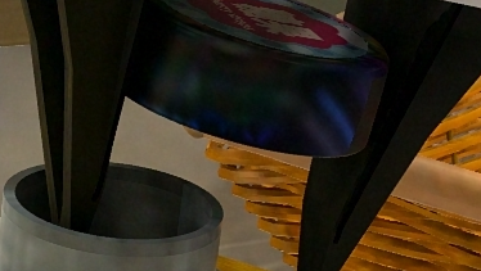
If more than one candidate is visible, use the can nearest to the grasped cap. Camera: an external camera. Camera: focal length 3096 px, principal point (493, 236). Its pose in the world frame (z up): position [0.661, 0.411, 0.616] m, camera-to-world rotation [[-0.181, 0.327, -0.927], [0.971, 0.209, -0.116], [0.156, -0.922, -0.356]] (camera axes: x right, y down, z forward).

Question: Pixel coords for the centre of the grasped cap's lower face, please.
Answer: (236, 106)
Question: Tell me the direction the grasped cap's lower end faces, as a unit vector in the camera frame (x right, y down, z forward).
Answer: [-0.29, 0.92, 0.27]
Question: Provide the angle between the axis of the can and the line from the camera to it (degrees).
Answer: 69 degrees
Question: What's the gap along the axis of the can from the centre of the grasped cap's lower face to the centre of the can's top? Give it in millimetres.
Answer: 18.9 mm
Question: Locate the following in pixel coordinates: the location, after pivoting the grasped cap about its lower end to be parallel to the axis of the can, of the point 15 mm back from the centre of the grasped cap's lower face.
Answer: (246, 28)
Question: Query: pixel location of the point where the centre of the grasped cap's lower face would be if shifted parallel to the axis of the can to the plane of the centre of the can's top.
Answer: (223, 203)
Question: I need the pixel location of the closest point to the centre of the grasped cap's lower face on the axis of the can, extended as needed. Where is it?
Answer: (125, 103)
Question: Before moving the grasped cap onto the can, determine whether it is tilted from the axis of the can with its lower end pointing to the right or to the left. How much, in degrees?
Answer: left, 8 degrees
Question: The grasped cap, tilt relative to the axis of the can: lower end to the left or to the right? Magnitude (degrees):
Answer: left, 8 degrees
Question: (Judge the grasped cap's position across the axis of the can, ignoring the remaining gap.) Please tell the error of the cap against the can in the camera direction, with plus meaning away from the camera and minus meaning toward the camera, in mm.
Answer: +6.0 mm
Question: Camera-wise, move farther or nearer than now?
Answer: Nearer
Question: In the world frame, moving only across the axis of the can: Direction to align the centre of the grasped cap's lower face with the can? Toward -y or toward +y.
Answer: -y
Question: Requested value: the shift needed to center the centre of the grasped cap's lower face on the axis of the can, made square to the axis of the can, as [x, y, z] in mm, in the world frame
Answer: [10.5, -17.7, 0.0]
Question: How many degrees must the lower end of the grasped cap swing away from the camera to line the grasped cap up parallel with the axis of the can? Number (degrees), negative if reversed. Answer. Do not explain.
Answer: 4
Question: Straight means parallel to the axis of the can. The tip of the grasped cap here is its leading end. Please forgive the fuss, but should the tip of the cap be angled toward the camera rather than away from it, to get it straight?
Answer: No
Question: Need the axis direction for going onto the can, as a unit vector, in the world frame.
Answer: [0.00, 0.00, -1.00]
